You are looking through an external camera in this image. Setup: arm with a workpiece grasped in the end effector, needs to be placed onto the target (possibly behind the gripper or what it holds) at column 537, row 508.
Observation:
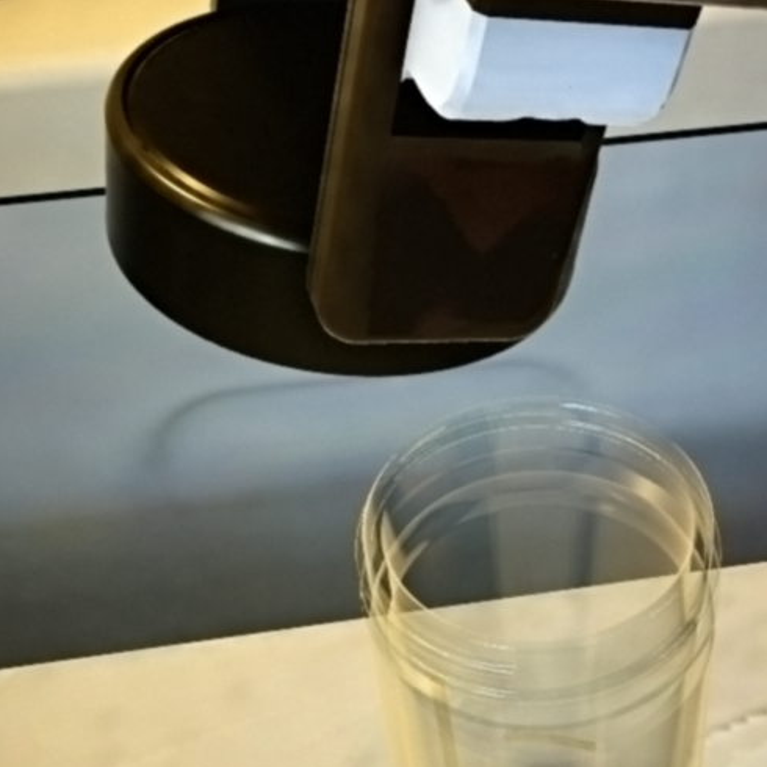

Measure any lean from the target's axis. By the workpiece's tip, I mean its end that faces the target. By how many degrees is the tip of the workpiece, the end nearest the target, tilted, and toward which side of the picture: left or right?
12° to the left
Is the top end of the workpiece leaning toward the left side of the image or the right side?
Right side
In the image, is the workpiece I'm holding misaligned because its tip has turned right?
No
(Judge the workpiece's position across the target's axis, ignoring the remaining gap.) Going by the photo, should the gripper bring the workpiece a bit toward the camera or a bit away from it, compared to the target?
A bit toward the camera, 1 mm.
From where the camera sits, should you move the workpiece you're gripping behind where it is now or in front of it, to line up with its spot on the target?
In front
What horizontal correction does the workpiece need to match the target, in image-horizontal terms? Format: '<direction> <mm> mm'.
right 20 mm
